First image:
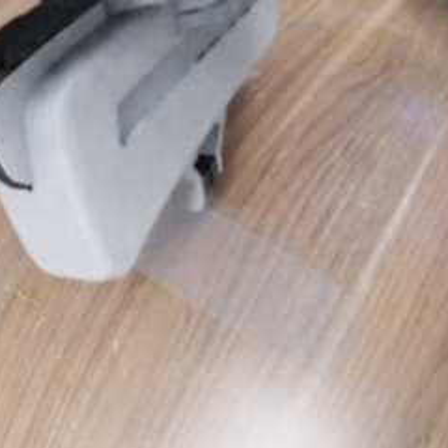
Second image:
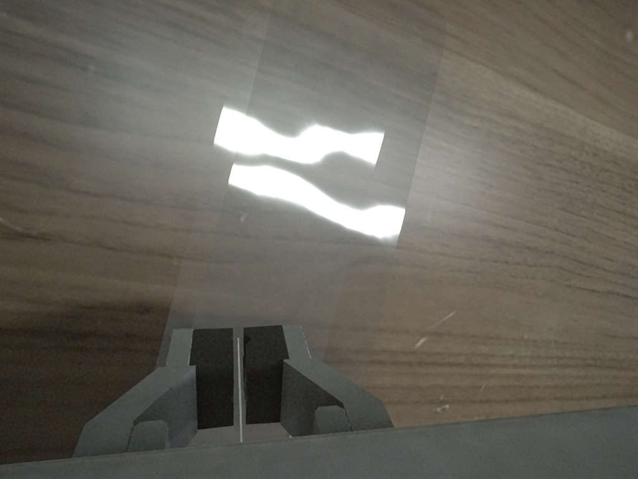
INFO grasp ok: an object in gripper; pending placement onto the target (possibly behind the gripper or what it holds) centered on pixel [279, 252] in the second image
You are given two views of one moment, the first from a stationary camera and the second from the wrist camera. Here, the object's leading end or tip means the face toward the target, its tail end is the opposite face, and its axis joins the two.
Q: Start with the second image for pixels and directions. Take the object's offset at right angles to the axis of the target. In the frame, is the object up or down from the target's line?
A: It's up from the line in the frame.
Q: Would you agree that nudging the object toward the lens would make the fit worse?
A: No
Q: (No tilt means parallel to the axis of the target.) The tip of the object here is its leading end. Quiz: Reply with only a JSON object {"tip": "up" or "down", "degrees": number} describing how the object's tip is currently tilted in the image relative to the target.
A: {"tip": "down", "degrees": 4}
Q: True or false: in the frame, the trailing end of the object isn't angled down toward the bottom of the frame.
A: True
